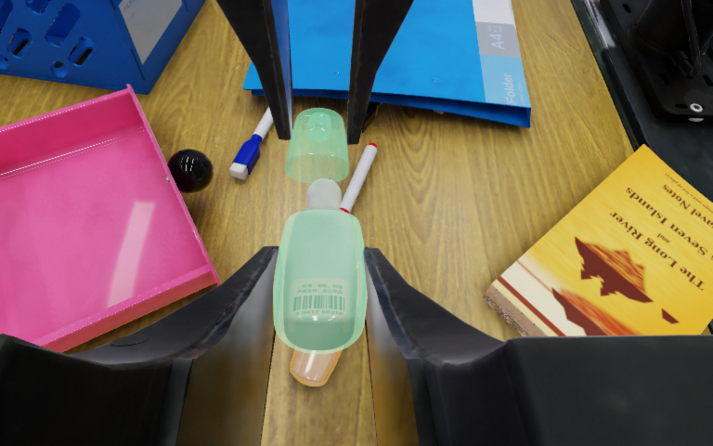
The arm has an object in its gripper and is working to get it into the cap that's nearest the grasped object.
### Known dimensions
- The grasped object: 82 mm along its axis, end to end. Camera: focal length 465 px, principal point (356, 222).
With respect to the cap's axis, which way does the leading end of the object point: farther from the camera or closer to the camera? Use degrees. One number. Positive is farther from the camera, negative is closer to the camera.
+10
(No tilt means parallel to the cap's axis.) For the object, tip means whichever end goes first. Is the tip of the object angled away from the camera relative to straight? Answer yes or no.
yes
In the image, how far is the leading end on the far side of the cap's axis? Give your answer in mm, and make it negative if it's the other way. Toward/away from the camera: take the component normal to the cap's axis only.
+3.0
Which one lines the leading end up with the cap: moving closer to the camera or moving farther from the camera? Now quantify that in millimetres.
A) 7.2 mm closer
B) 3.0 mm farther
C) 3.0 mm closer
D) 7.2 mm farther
C
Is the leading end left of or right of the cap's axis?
right
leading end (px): (324, 178)
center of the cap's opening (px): (317, 169)
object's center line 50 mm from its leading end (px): (321, 258)
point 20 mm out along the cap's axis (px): (315, 204)
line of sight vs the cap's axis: 38 deg
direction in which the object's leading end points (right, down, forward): [-0.04, -0.57, 0.82]
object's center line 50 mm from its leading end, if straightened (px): (321, 279)
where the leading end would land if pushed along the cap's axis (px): (325, 175)
